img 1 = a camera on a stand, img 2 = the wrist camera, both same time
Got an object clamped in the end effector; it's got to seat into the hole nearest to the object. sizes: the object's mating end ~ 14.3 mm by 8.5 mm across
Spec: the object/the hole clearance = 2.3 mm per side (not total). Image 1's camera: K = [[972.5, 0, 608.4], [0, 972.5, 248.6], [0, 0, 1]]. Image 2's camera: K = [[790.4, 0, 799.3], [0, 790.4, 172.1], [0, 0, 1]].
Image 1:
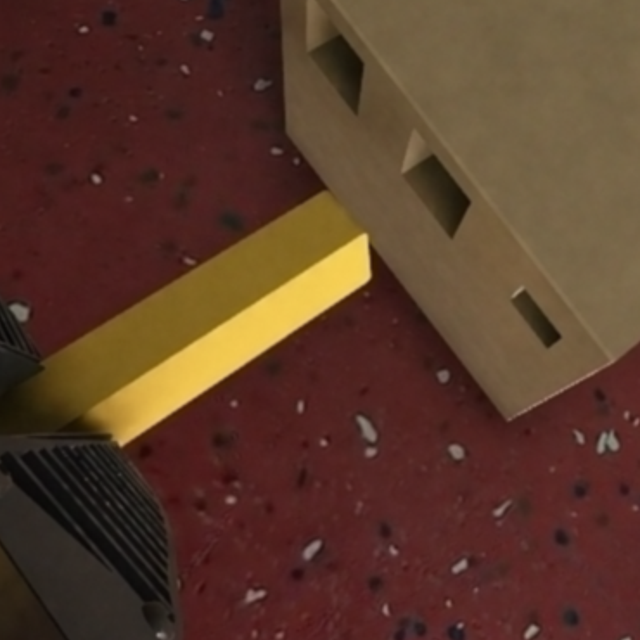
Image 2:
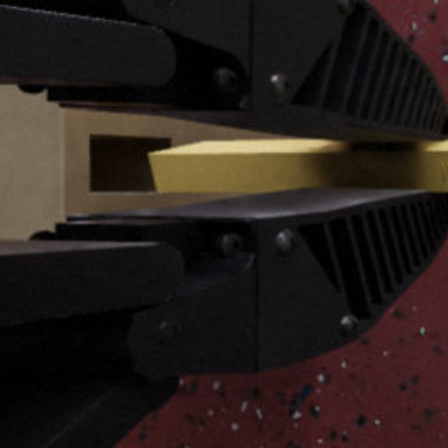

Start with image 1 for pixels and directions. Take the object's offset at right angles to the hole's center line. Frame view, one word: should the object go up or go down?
down
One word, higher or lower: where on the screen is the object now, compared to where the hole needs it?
higher
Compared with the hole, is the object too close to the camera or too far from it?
Too close
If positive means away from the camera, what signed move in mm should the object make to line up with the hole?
+2 mm
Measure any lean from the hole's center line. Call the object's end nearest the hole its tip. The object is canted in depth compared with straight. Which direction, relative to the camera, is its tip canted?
Away from the camera
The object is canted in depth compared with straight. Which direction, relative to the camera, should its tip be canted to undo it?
Toward the camera
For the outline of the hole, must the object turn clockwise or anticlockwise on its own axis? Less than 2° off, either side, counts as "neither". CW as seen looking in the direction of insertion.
Clockwise
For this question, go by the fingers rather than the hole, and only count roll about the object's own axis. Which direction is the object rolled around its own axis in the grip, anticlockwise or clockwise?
Anticlockwise
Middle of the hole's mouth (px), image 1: [433, 186]
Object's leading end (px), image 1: [350, 235]
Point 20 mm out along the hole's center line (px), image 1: [317, 262]
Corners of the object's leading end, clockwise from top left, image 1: [328, 187], [367, 231], [371, 279], [336, 238]
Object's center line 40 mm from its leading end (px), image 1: [75, 411]
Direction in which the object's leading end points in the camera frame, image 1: [0.72, -0.54, 0.44]
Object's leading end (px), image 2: [180, 165]
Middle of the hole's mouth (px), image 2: [132, 164]
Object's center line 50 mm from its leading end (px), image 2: [377, 164]
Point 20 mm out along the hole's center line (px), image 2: [209, 164]
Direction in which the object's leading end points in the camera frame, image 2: [-0.98, 0.01, 0.19]
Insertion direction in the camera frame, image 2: [-0.99, 0.00, 0.14]
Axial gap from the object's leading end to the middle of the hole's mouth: 14 mm
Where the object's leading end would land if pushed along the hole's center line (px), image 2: [125, 166]
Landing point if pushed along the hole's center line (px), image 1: [433, 181]
